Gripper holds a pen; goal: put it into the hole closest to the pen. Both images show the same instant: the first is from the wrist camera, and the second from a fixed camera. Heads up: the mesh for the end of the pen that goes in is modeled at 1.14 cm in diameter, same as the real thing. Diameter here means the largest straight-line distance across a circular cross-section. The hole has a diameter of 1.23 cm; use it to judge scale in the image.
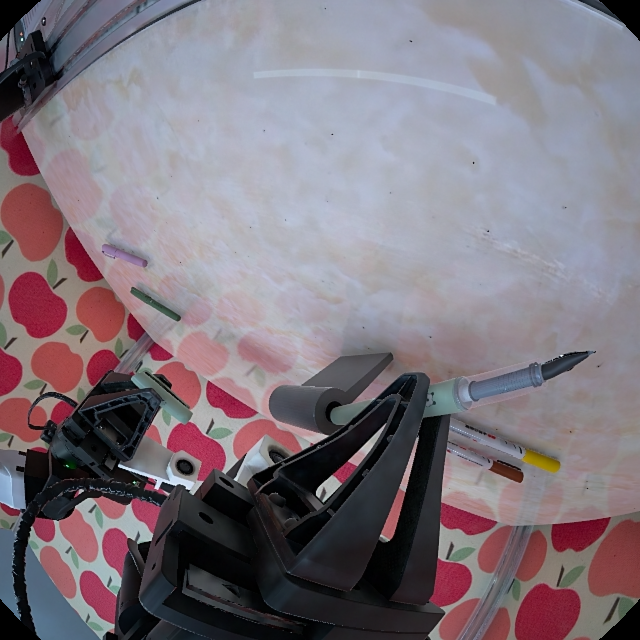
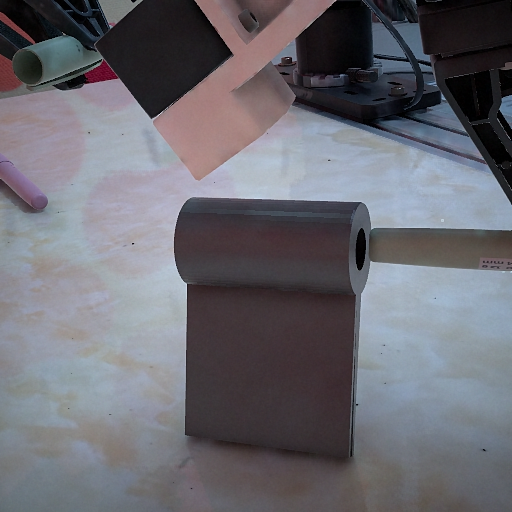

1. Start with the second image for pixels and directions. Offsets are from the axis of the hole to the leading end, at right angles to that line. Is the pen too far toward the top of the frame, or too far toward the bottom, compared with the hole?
Too far toward the top
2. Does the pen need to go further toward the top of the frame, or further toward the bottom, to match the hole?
Further toward the bottom
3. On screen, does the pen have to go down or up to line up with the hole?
Down
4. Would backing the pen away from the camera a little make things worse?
No
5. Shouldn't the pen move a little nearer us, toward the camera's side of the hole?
No
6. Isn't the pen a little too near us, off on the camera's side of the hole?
Yes
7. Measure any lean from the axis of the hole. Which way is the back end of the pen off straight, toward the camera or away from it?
Away from the camera, by 13°.
